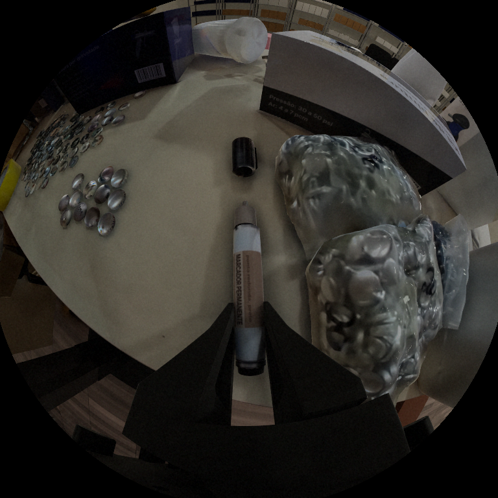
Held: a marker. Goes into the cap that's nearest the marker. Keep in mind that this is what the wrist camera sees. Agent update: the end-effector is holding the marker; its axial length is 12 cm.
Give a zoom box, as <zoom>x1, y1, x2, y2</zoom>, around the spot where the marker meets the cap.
<zoom>200, 150, 300, 250</zoom>
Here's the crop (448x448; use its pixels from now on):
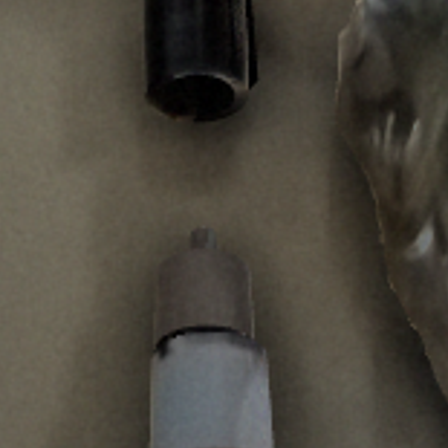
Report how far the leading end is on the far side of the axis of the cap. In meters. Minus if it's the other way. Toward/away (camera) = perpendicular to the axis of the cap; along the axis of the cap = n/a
0.003
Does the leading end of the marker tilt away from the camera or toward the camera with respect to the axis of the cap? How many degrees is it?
away, 10°
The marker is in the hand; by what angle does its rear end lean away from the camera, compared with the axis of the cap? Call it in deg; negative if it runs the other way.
-10
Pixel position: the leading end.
(202, 229)
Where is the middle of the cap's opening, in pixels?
(197, 96)
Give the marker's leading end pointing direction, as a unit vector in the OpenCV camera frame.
[-0.03, -0.94, 0.35]
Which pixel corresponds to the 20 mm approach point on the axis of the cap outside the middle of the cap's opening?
(199, 190)
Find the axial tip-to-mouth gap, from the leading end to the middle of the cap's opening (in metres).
0.026 m
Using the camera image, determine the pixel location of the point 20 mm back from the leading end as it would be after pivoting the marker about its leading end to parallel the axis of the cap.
(205, 339)
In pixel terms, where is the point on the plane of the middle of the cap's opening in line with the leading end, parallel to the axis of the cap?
(198, 104)
